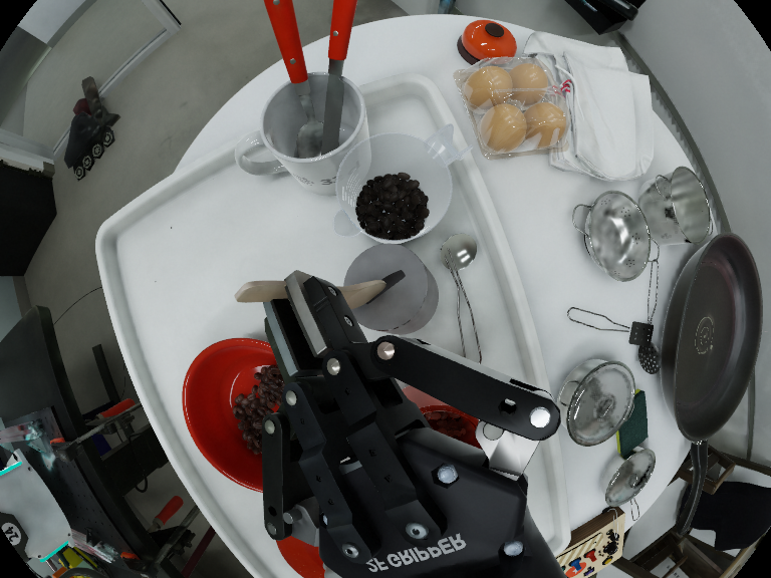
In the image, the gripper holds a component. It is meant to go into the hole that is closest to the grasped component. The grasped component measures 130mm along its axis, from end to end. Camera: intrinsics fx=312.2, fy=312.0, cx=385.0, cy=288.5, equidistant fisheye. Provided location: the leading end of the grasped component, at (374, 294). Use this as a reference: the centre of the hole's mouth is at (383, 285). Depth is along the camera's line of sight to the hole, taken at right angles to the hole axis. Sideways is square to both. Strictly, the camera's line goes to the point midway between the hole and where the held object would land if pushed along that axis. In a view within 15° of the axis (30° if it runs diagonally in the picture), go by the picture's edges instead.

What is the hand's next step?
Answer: Tilt the component's back end 9 degrees toward the top of the picture and 5 degrees away from the viewer, pivoting on its leading end. Move the component 8.4 mm toward the top of the picture. Then push it straight in.
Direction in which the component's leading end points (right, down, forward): [0.34, 0.03, 0.94]
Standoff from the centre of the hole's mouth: 0.8 mm
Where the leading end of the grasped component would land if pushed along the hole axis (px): (375, 294)
